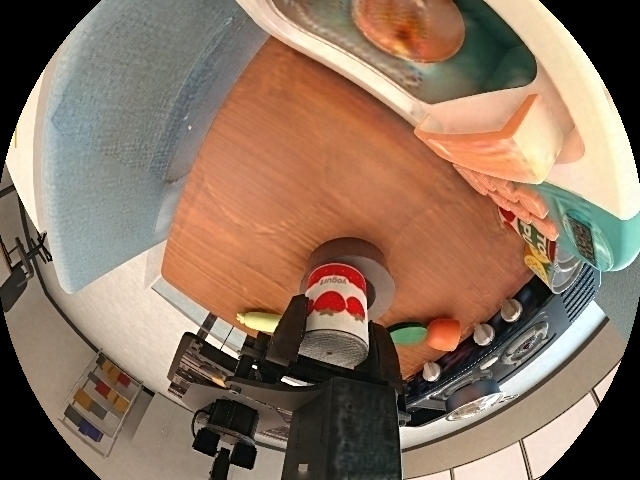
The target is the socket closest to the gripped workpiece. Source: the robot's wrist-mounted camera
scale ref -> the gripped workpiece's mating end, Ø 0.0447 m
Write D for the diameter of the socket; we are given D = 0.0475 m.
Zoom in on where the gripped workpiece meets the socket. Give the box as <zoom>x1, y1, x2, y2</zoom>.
<zoom>200, 200, 410, 410</zoom>
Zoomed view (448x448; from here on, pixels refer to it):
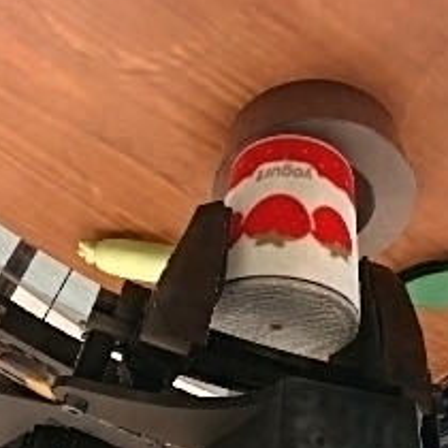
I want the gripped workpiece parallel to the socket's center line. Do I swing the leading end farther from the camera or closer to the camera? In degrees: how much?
4° farther
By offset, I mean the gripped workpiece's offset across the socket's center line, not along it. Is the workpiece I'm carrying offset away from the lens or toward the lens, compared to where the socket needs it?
It's offset toward the lens.
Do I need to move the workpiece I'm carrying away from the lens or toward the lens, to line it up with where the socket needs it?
I need to move it away from the lens.
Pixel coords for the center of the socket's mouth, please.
[314, 206]
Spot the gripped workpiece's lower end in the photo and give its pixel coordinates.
[291, 181]
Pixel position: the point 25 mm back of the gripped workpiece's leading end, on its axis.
[287, 233]
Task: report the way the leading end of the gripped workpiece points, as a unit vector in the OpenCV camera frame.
[0.12, -0.52, 0.85]
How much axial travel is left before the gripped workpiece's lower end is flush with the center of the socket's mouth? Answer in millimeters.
4.5 mm
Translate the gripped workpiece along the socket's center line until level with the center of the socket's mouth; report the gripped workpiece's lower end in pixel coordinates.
[292, 174]
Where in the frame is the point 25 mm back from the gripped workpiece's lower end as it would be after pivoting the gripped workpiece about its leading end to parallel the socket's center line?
[290, 229]
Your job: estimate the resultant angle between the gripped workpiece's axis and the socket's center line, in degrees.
5
